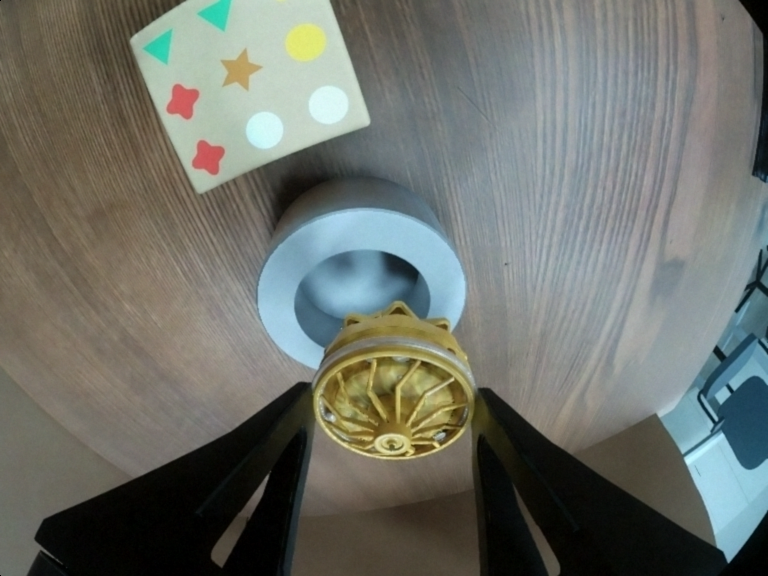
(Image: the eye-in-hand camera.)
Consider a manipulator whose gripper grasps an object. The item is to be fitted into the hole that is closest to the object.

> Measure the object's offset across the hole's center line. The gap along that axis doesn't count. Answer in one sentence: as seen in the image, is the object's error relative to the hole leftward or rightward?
Its error is rightward.

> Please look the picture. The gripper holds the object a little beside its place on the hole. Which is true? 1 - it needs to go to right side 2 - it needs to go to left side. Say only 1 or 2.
2

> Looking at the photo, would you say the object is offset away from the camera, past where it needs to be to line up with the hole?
Yes

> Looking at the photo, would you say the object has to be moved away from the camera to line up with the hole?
No

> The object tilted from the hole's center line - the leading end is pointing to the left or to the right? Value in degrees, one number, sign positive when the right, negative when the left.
8.1

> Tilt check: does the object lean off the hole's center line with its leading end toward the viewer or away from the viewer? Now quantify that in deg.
11.0 deg away

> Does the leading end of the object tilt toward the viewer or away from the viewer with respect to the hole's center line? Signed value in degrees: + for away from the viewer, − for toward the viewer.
11.0

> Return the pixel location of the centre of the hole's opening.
(362, 309)

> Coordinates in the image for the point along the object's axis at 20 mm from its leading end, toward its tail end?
(393, 403)

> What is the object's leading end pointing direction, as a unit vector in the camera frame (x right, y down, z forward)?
[0.05, -0.44, 0.89]

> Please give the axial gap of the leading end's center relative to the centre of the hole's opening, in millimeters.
19.9

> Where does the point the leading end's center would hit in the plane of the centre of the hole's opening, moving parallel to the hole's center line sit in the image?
(388, 324)

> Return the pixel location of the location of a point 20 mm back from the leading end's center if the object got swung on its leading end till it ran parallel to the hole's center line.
(403, 409)
